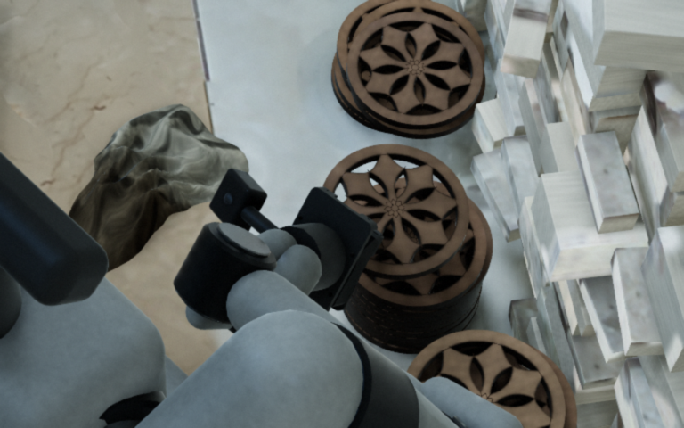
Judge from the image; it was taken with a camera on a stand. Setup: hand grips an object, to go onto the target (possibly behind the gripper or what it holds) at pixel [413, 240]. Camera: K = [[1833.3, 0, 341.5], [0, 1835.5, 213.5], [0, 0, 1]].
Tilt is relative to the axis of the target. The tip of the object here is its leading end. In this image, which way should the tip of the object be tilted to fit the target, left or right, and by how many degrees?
Right, 2 degrees

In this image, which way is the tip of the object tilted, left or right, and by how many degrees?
Left, 2 degrees

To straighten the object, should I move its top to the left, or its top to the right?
Top to the left

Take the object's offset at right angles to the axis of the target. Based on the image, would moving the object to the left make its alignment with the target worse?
Yes

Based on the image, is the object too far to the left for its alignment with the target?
Yes

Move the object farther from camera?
No

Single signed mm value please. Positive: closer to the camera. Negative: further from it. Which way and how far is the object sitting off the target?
-3.1
